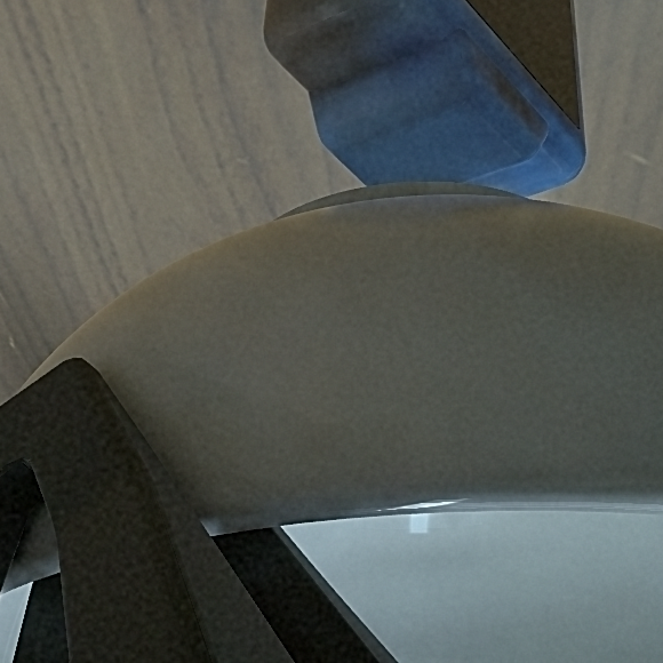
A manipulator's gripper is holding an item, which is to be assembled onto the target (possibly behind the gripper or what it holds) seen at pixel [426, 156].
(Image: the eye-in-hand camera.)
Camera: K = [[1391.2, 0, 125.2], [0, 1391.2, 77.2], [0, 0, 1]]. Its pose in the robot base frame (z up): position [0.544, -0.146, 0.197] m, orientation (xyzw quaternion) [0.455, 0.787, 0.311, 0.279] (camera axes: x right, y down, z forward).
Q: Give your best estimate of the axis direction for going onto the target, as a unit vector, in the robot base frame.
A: [0.00, 0.00, -1.00]
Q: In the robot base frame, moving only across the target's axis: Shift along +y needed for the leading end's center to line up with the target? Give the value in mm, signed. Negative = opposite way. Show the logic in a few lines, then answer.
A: Move right ≈ 2.9 mm, along [-0.56, 0.83, 0.00]
Move to the far side ≈ 8.1 mm, along [0.83, 0.56, 0.00]
y: 2.9 × 0.83 + 8.1 × 0.56 = 6.9 mm
Final answer: 6.9
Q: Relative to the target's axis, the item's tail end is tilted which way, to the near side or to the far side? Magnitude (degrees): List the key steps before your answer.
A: If it were straight, the item would be seen about 56° from end-on
It's seen about 60° from end-on
Its tail end leans 60 - 56 = 4° to the far side, so its leading end points to the near side
Final answer: far side, 4°
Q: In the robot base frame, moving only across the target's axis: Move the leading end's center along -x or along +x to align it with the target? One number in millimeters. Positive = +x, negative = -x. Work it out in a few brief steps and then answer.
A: Move right ≈ 2.9 mm, along [-0.56, 0.83, 0.00]
Move to the far side ≈ 8.1 mm, along [0.83, 0.56, 0.00]
x: 2.9 × -0.56 + 8.1 × 0.83 = 5.1 mm
Final answer: 5.1
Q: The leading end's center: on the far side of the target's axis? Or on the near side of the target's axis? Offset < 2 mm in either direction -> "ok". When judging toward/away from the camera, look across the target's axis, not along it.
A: near side
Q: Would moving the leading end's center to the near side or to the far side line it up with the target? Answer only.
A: far side
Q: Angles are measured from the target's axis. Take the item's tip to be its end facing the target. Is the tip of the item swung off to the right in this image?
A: No.
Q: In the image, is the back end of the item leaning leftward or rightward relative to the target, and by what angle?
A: Rightward, 7°
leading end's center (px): (406, 279)
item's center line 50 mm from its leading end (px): (439, 601)
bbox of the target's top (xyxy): [320, 92, 535, 213]
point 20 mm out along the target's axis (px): (424, 249)
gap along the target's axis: 31.5 mm
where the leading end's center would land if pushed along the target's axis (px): (410, 126)
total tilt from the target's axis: 8°
